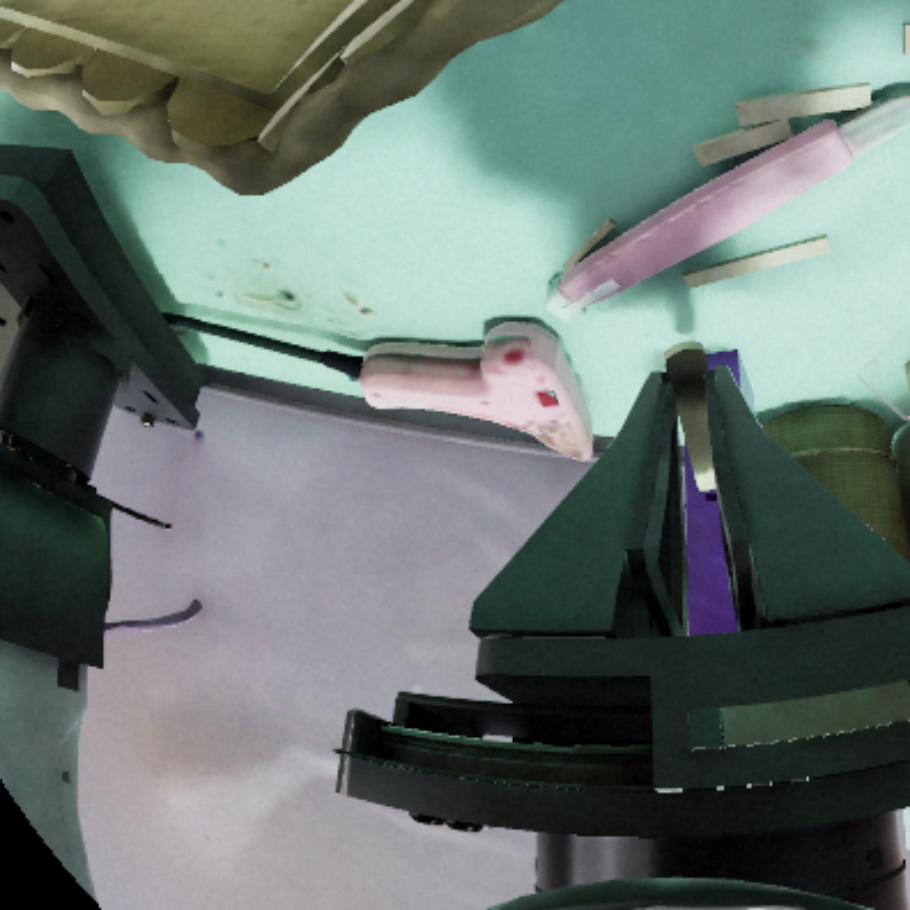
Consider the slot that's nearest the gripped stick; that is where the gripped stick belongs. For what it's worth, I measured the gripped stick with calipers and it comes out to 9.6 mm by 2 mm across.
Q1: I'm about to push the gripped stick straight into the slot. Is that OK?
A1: No. Swing the gripped stick's rear end 9° left, pivoting on its leading end. Roll it 13° clockwise, as seen from its rear end. Then guide it straight in.
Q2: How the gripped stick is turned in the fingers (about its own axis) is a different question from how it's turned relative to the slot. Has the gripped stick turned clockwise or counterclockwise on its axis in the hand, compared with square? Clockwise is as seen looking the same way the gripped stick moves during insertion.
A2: Counterclockwise
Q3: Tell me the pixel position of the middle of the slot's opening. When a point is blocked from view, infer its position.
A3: [718, 496]
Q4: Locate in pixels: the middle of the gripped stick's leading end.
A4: [710, 487]
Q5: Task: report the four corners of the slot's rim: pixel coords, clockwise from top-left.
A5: [705, 494], [730, 491], [731, 499], [705, 501]
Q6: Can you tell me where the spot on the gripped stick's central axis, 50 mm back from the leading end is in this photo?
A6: [701, 444]
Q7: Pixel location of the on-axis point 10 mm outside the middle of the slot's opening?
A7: [713, 490]
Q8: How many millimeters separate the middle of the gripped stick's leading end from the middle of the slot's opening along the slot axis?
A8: Hard to tell from this far: about 0 to 20 mm. A closer look would help.
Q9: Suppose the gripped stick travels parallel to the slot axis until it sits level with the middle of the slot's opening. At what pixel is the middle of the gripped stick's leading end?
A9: [717, 496]
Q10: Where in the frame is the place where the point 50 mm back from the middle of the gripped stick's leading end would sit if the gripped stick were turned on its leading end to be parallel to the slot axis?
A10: [677, 443]
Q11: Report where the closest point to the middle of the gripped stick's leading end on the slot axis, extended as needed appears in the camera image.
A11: [710, 487]
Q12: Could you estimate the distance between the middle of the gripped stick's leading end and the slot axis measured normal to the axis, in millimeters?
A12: 0.2 mm
